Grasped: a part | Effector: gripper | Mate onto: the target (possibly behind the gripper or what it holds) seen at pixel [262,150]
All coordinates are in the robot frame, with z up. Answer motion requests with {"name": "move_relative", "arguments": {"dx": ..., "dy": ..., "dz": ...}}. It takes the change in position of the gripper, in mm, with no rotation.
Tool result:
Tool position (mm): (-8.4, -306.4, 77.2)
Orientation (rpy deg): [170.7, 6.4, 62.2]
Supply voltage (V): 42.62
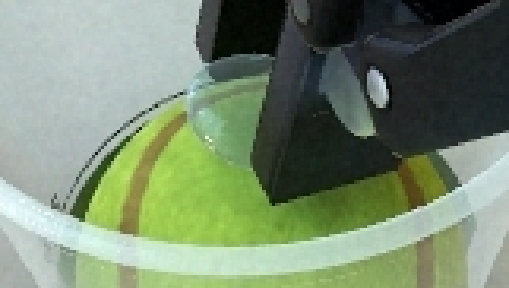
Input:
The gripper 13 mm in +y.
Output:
{"name": "move_relative", "arguments": {"dx": 0.0, "dy": 13.0, "dz": 0.0}}

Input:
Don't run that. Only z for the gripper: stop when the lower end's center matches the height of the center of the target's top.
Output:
{"name": "move_relative", "arguments": {"dx": 0.0, "dy": 0.0, "dz": -6.2}}
